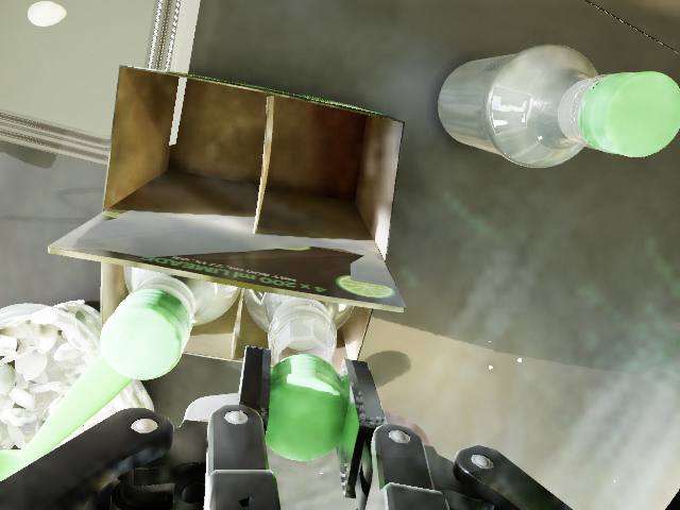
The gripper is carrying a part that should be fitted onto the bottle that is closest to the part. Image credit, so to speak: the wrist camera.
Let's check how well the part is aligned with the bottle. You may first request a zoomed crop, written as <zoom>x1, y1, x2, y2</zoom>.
<zoom>210, 310, 350, 450</zoom>
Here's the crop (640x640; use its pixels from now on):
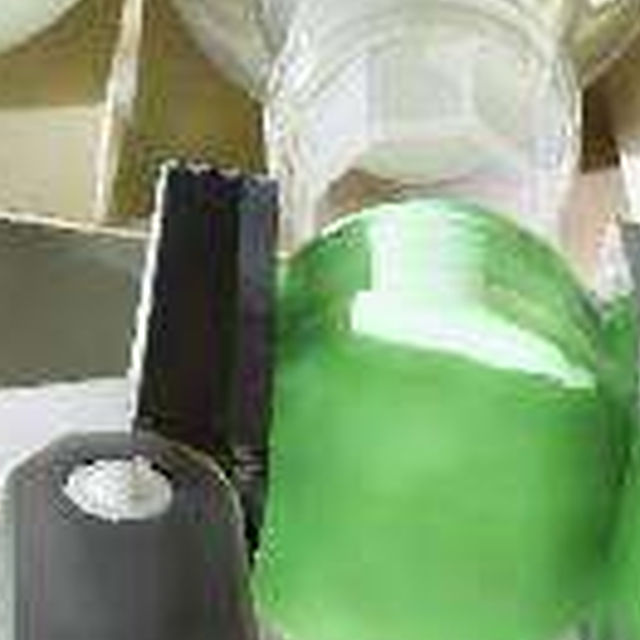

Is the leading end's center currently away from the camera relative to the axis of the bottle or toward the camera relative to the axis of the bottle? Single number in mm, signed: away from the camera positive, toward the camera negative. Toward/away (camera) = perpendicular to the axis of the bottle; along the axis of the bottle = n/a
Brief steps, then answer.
Leading end at (421, 374), bottle at (427, 238)
Gap along the axis ≈ 14.8 mm
Pushed straight on, it lands at (418, 266)
Its miss has a component of 26.8 px away from the camera
Scale that way ≈ 12.34 px/mm
Offset = 26.8 / 12.34 = 2.2 mm
Answer: 2.2

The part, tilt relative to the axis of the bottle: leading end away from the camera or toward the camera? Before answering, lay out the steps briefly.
Leading end at (421, 374)
10 mm back along its center line: (428, 446)
If it were straight, that would be at (423, 459)
The difference has a component of 11.9 px toward the camera
At about 13.82 px/mm, that's 11.9 / 13.82 = 0.9 mm
Its back end leans asin(0.9 / 10) = 5° that way, so its leading end points away from the camera
Answer: away

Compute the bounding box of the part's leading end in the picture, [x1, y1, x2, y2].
[231, 198, 608, 545]

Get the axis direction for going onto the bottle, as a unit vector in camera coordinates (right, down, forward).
[-0.08, -0.29, 0.95]

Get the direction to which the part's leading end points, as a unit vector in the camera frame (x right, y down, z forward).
[-0.11, -0.21, 0.97]
